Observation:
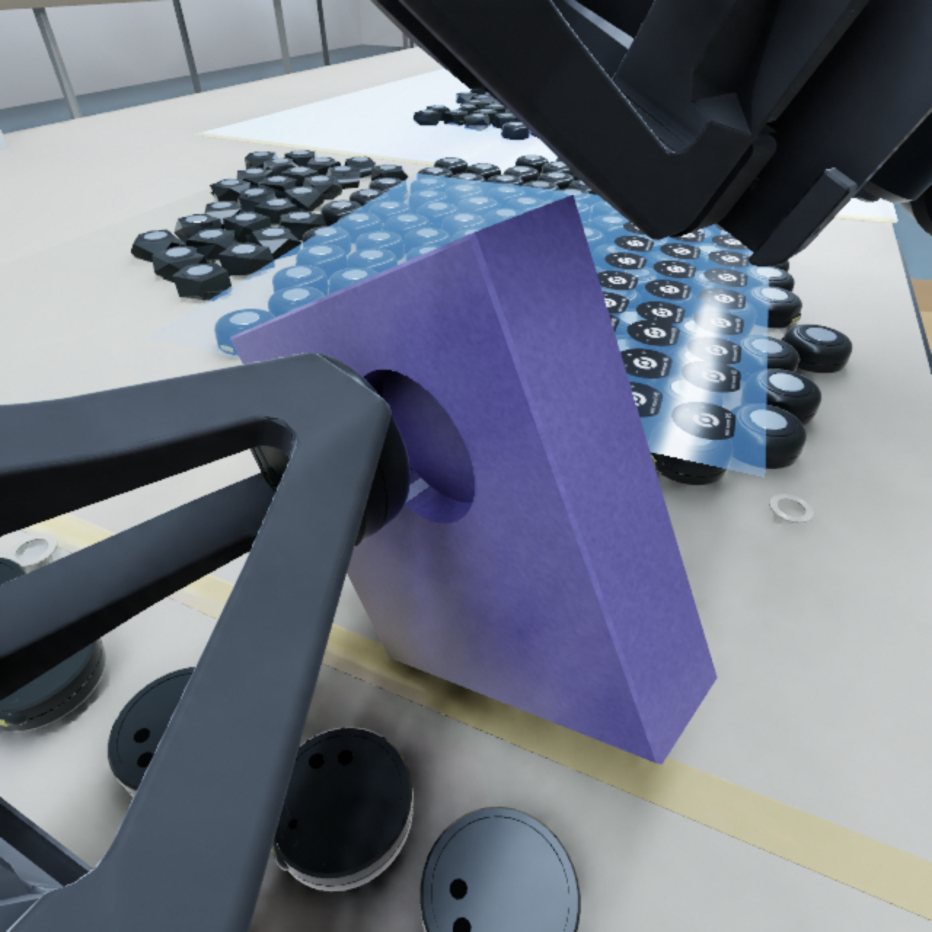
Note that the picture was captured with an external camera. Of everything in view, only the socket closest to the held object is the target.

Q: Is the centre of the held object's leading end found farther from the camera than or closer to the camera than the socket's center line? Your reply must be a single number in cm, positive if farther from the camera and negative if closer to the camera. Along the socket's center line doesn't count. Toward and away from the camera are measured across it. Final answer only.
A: -0.6
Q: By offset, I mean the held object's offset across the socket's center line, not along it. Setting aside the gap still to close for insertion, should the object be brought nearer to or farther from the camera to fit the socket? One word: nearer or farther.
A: farther
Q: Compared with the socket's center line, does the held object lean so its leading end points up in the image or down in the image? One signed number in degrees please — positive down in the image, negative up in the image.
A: 0
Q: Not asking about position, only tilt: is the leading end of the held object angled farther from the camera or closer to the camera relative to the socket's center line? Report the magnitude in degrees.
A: Closer, 1°
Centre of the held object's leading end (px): [360, 430]
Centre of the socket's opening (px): [409, 450]
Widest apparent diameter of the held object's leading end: 162 px
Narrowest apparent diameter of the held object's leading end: 79 px
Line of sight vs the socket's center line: 58°
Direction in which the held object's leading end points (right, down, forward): [0.67, -0.46, 0.58]
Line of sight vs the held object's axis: 61°
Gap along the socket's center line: 1.0 cm
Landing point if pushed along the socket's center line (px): [405, 405]
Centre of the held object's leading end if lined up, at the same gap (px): [367, 476]
